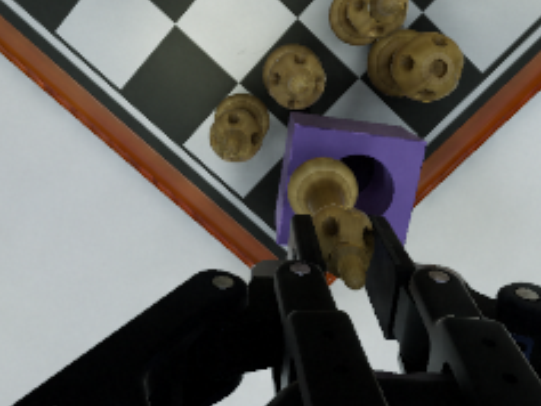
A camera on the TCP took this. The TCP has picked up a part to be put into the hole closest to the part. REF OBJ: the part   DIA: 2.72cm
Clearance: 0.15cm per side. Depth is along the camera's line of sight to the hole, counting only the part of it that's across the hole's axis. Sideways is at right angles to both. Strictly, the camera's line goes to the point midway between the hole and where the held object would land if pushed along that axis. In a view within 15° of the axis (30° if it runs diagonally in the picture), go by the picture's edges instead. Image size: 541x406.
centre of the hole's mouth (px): (356,190)
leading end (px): (321,188)
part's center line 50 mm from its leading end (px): (344,250)
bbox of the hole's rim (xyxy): [319, 154, 393, 225]
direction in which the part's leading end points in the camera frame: [0.00, -0.34, 0.94]
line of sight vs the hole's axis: 18.7°
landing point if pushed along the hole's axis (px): (319,184)
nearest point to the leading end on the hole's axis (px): (358,194)
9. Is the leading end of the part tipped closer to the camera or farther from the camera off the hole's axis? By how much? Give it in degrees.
closer, 6.5°
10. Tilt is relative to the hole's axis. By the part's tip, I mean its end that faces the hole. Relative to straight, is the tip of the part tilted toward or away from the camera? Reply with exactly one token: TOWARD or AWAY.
TOWARD
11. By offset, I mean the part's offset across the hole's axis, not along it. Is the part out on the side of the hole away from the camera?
No
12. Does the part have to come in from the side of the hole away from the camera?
No
